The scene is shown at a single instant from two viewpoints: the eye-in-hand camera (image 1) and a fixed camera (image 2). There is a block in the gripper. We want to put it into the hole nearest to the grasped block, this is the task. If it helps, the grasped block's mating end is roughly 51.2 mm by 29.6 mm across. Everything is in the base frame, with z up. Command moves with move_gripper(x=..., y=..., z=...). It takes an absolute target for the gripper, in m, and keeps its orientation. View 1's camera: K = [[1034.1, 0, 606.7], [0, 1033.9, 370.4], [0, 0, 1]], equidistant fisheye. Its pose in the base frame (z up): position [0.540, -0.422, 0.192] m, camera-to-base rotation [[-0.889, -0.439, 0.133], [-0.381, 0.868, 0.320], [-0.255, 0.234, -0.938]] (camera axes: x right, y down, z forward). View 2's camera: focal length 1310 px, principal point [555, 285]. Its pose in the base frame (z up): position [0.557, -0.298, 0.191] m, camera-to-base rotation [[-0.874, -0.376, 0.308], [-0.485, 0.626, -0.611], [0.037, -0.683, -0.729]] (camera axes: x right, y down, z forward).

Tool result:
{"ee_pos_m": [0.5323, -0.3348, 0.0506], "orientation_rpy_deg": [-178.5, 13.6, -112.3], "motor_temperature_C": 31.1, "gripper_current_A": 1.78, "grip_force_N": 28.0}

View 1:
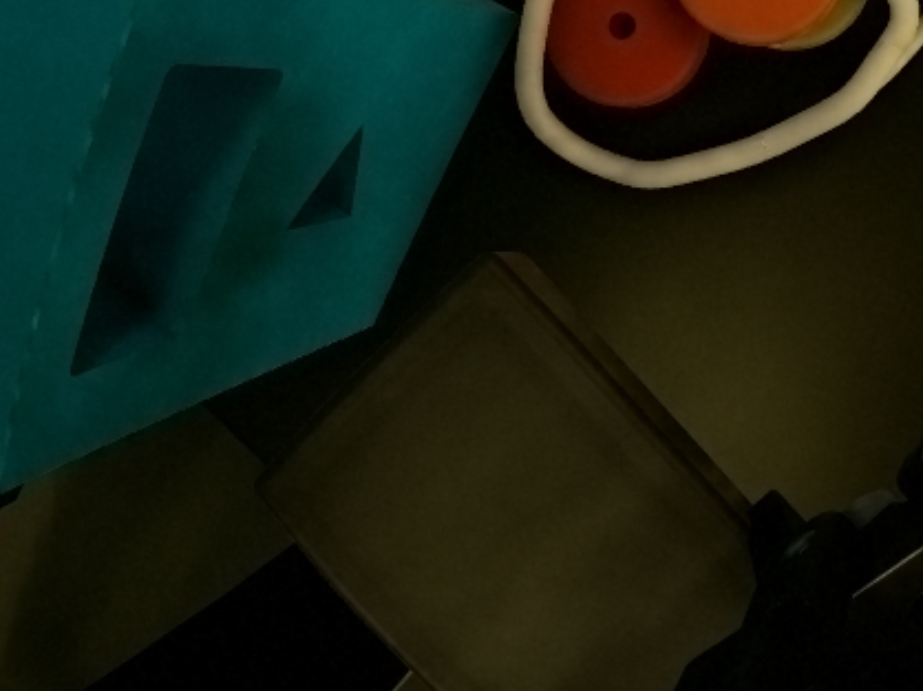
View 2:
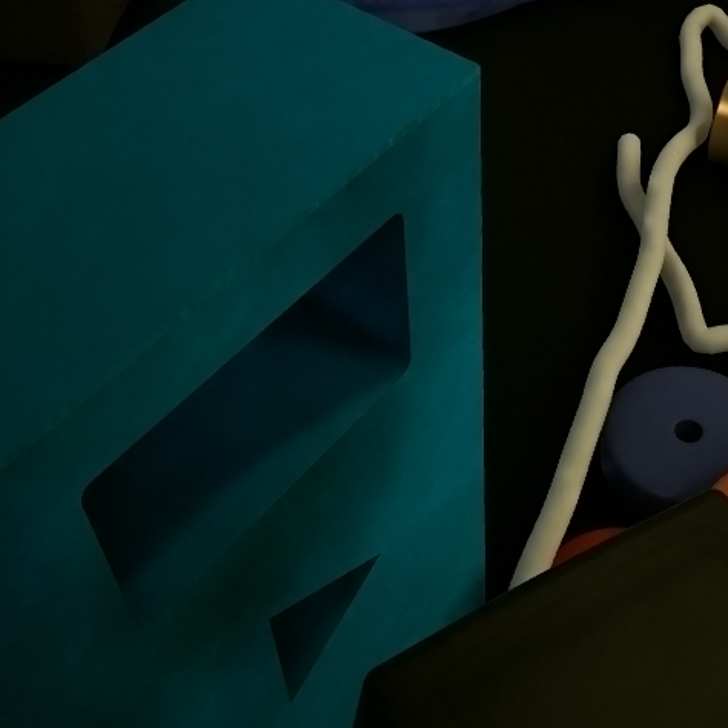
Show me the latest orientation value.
[-178.5, 13.6, -112.3]
